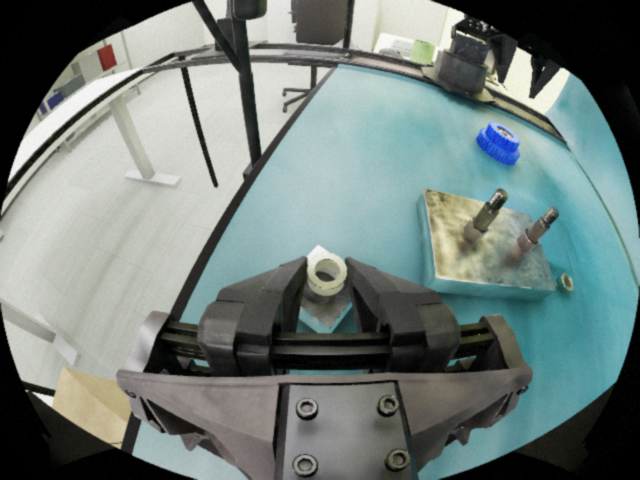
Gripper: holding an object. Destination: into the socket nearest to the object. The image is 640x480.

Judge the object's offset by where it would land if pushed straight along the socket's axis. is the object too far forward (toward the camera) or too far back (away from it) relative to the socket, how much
too far back, 3.5 mm
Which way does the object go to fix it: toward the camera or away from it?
Toward the camera, 3.5 mm.
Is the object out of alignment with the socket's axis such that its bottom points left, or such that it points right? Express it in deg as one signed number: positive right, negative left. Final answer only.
0
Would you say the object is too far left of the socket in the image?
No
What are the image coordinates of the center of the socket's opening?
[319, 284]
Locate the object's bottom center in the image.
[326, 278]
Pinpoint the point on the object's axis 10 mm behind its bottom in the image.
[327, 271]
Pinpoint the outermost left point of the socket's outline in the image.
[298, 281]
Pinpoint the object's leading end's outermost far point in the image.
[328, 261]
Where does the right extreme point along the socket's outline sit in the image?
[339, 287]
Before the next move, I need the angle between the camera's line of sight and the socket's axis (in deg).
25 degrees
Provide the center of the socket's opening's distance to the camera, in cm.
16.8 cm
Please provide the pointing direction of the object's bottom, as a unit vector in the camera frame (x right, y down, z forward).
[-0.04, 0.54, 0.84]
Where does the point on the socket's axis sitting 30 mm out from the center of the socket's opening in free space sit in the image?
[321, 262]
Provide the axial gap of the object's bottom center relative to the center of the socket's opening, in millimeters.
3.9 mm
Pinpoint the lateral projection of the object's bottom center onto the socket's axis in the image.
[319, 282]
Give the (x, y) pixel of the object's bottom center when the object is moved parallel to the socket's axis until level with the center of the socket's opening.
[325, 280]
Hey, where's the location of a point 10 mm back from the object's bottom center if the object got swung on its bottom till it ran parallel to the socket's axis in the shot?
[327, 270]
